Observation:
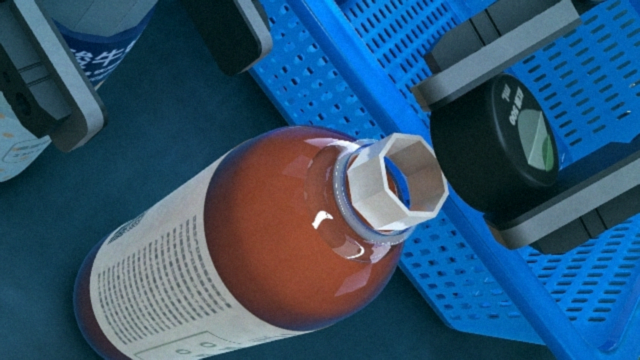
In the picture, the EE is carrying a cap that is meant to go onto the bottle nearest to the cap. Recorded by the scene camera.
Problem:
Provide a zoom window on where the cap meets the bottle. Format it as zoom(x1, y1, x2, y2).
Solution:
zoom(310, 40, 580, 310)
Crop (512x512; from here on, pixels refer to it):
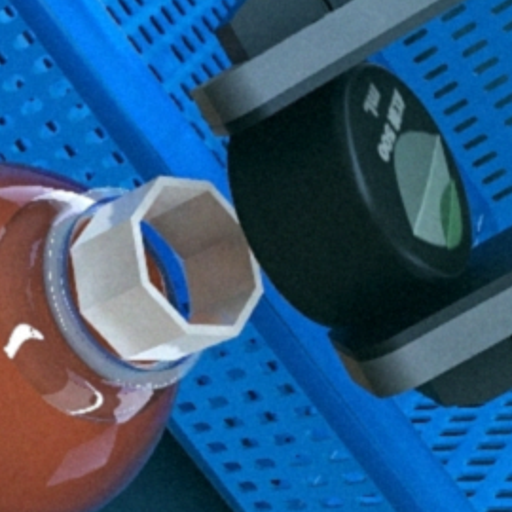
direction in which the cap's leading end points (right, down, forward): [-0.71, 0.35, 0.61]
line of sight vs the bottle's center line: 47 degrees
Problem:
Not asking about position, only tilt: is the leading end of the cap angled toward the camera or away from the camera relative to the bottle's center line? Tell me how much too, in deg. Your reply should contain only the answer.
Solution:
toward, 12 degrees
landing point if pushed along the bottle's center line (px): (183, 269)
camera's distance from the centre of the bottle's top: 21.2 cm
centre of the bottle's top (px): (198, 256)
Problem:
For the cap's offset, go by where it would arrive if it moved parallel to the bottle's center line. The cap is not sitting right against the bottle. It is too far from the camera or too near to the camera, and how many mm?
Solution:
Too near to the camera, by 4.0 mm.
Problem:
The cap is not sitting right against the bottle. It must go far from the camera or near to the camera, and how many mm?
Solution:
Far from the camera, by 4.0 mm.
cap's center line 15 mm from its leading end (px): (398, 172)
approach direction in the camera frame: [-0.57, 0.30, 0.76]
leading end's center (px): (297, 218)
